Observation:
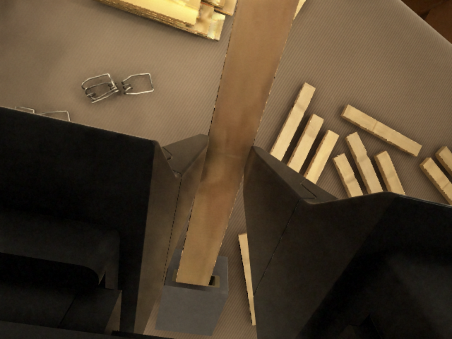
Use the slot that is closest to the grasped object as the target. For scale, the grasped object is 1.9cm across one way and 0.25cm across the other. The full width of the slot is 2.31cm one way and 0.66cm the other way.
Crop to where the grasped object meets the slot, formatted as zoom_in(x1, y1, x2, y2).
zoom_in(110, 180, 250, 320)
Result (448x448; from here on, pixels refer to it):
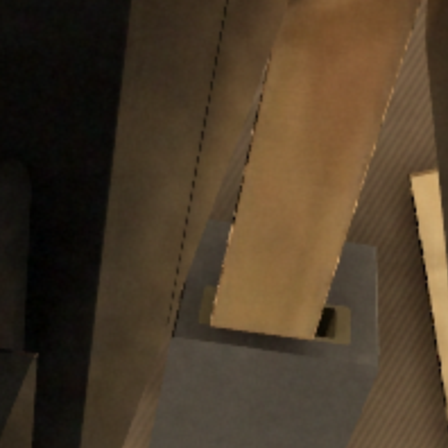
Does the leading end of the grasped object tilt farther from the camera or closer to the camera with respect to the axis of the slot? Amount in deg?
1° closer
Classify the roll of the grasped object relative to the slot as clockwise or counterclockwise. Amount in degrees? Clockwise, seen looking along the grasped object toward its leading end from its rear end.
0°
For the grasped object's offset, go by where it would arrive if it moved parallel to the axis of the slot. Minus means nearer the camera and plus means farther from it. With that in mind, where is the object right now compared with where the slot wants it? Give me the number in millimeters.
-5.7 mm
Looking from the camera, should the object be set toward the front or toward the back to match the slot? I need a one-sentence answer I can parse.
It should be set toward the back.
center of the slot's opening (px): (276, 315)
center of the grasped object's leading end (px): (262, 327)
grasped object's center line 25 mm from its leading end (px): (288, 231)
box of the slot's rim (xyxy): [213, 291, 336, 339]
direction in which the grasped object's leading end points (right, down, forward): [-0.24, 0.85, 0.46]
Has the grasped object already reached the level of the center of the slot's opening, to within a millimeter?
no
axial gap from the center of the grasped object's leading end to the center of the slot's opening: 3.1 mm
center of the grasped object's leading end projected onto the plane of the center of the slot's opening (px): (259, 337)
